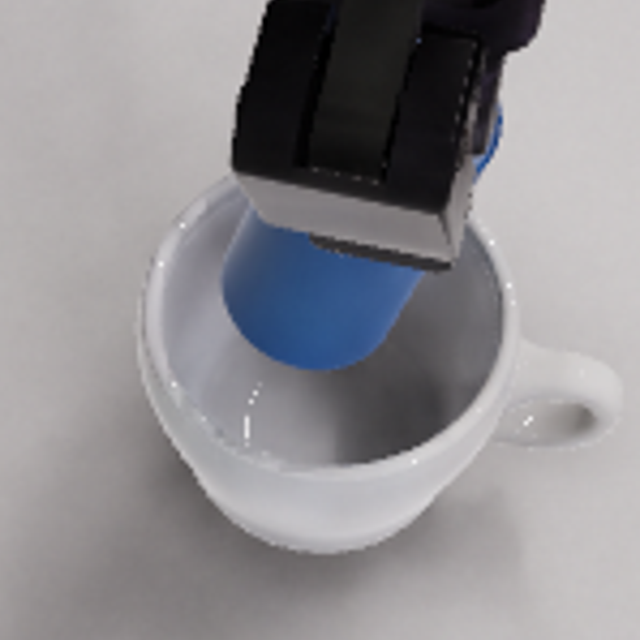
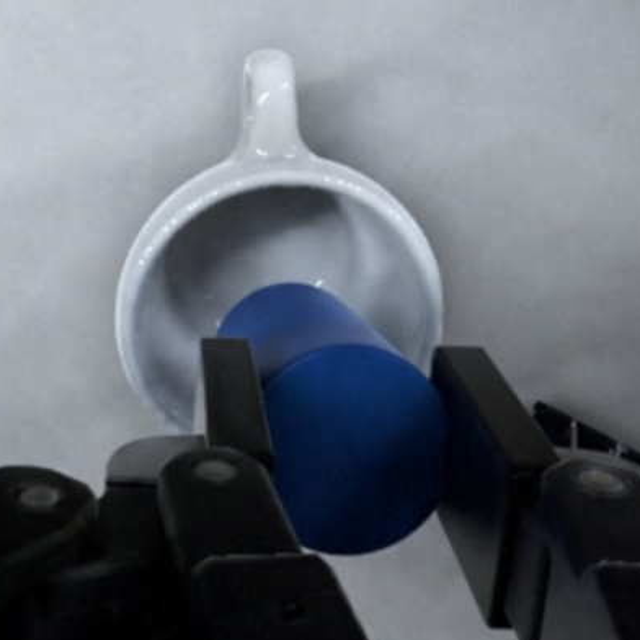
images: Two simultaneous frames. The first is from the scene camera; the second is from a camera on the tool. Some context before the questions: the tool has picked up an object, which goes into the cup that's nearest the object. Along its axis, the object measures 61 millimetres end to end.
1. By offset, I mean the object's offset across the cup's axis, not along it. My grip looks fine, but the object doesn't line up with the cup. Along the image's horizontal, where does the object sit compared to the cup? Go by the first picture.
To the left of it.
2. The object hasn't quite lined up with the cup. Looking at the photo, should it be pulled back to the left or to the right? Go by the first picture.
It should be pulled back to the right.
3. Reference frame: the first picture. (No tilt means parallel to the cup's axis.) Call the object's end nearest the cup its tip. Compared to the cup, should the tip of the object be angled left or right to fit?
Right.
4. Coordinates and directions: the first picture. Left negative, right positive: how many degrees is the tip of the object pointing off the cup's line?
-12°
